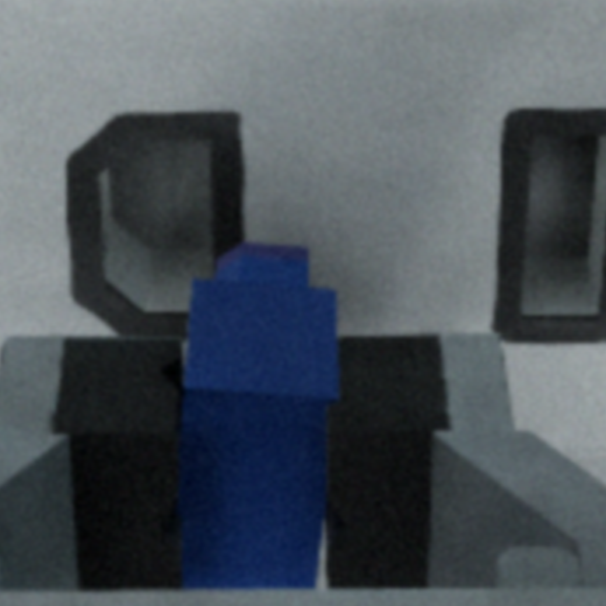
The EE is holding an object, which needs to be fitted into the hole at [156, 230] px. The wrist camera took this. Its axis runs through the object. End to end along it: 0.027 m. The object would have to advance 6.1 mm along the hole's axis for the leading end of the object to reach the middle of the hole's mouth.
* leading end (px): (255, 324)
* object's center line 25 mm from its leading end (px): (251, 489)
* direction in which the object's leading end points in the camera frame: [-0.02, -0.56, 0.83]
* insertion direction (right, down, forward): [-0.02, -0.58, 0.81]
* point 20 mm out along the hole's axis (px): (147, 355)
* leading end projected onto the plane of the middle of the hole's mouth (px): (256, 287)

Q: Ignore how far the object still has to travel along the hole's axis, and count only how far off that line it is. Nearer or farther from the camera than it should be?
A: farther

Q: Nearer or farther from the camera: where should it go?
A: nearer

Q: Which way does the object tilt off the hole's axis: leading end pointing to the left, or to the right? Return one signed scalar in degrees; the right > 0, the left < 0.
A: 0.3
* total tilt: 1.2 degrees
